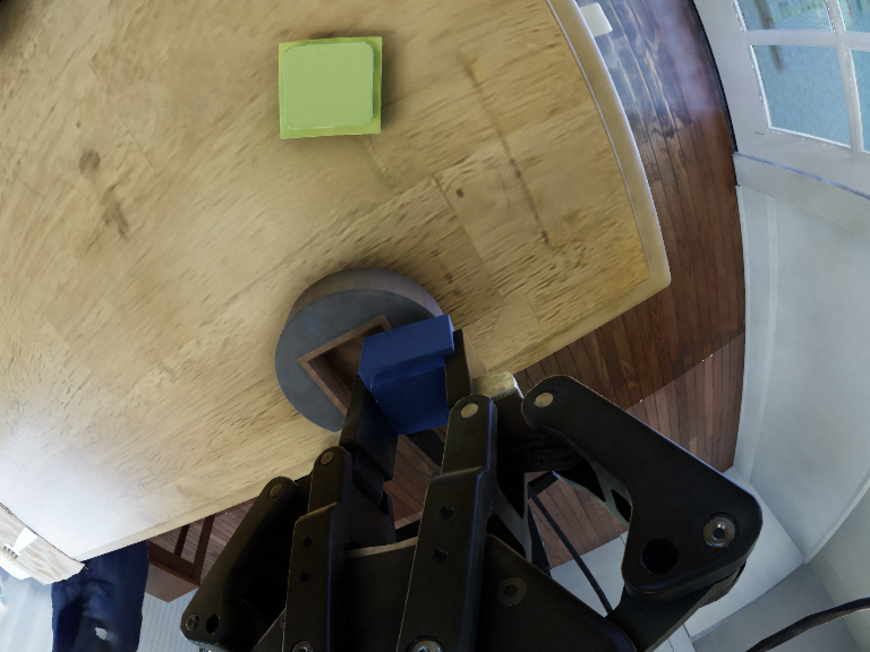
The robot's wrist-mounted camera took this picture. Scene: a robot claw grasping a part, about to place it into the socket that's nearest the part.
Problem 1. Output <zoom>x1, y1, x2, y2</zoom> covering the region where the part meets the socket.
<zoom>260, 190, 650, 580</zoom>
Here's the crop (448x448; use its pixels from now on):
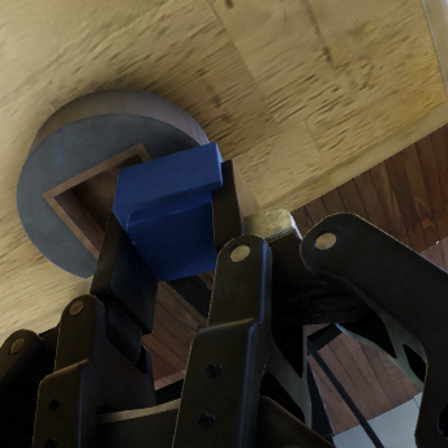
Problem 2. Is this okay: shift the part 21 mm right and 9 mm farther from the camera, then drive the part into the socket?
No. That move goes the wrong way. Swing the part's tail end 5° right and 5° closer to the camera, pivoting on its leading end. Roll it 8° counterclockwise, as seen from its tail end. Move the part 21 mm left and 9 mm farther from the camera. Then guide it straight in.
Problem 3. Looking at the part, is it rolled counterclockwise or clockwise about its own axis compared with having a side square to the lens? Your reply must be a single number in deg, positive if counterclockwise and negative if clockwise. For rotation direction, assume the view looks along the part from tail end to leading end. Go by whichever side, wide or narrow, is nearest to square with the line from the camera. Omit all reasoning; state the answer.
18
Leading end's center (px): (182, 193)
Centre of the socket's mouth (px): (120, 211)
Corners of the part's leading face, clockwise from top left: (118, 169), (215, 141), (242, 214), (155, 237)
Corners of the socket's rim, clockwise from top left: (53, 197), (137, 153), (185, 224), (106, 260)
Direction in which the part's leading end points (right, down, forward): [-0.04, -0.57, 0.82]
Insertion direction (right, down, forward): [-0.13, -0.49, 0.86]
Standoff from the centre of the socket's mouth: 5 mm
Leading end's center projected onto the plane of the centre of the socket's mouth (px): (181, 185)
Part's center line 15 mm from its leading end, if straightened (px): (187, 221)
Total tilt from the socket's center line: 7°
